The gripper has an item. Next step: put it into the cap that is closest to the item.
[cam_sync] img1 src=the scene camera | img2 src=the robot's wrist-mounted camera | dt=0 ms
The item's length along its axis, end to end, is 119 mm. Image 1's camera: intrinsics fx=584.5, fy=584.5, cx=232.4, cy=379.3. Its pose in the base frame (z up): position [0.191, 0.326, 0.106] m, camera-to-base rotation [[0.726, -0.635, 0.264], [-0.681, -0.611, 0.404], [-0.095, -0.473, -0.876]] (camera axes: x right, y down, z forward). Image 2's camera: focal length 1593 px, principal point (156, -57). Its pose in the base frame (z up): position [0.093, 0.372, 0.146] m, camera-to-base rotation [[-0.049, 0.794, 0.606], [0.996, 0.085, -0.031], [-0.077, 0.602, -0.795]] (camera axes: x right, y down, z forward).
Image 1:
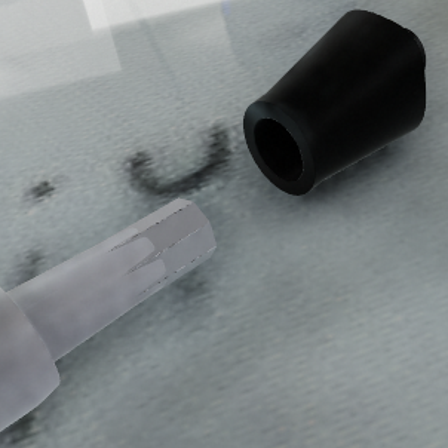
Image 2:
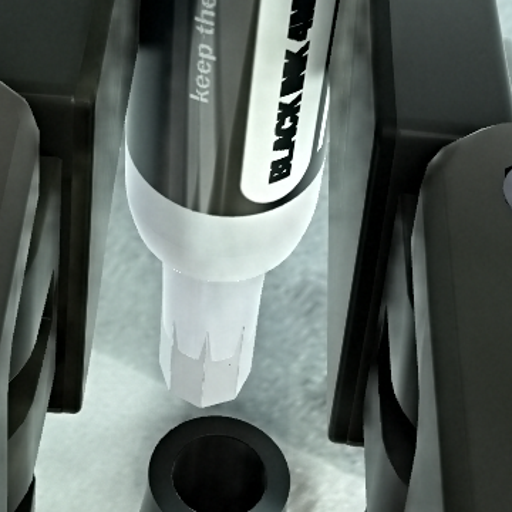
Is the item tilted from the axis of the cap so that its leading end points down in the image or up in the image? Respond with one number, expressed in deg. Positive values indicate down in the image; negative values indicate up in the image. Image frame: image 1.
5.3

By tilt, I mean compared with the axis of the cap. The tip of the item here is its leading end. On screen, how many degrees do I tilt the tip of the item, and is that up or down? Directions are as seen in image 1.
5.3°, up

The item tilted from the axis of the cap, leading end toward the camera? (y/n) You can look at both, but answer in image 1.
No

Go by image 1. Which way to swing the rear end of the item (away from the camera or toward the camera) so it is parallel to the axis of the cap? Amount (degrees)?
Away, 7.5 degrees

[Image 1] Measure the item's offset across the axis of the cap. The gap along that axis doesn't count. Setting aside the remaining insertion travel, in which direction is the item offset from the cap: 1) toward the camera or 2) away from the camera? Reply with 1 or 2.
1
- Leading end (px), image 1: (194, 228)
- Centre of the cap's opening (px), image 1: (277, 150)
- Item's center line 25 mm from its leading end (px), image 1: (40, 322)
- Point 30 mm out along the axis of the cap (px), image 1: (123, 267)
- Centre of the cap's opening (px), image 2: (219, 475)
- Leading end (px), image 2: (204, 365)
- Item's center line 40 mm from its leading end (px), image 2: (227, 119)
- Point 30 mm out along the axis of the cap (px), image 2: (242, 288)
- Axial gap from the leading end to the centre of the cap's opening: 19 mm
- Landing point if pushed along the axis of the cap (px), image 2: (192, 480)
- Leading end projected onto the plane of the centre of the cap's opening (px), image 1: (291, 154)

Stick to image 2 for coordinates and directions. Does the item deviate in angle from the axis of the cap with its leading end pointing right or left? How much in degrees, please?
Right, 0.2 degrees
